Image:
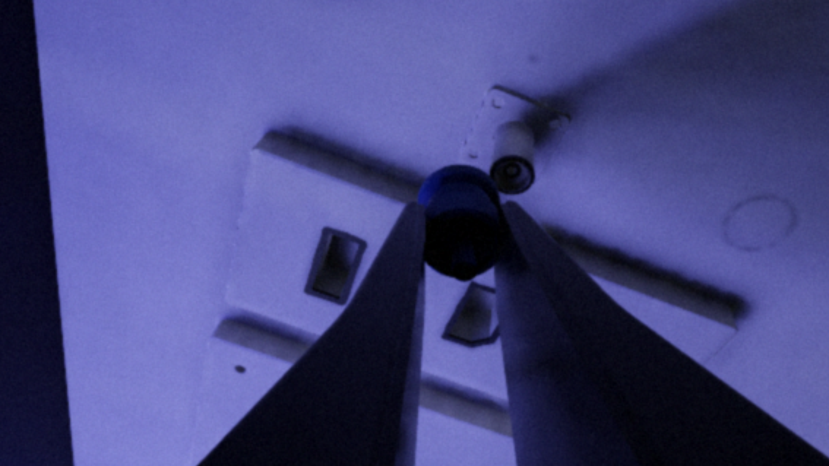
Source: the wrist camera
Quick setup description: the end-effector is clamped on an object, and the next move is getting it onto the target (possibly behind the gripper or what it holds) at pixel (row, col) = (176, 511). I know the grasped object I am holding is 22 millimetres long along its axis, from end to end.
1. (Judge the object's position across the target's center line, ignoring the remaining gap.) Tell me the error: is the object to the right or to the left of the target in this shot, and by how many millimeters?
To the left, 9.1 millimeters
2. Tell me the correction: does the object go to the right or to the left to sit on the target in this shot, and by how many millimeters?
To the right, 9.1 millimeters
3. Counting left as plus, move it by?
-9.1 mm
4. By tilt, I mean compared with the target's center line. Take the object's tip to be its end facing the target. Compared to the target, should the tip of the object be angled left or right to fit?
Right.
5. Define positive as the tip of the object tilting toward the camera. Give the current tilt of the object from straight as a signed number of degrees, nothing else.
-3
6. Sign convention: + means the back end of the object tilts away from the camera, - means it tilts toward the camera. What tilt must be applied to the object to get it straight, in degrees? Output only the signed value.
+3
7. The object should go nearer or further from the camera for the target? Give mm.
Nearer, 2.3 mm.
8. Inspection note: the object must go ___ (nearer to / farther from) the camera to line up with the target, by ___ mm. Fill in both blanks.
Nearer to, 2.3 mm
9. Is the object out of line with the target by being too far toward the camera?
No
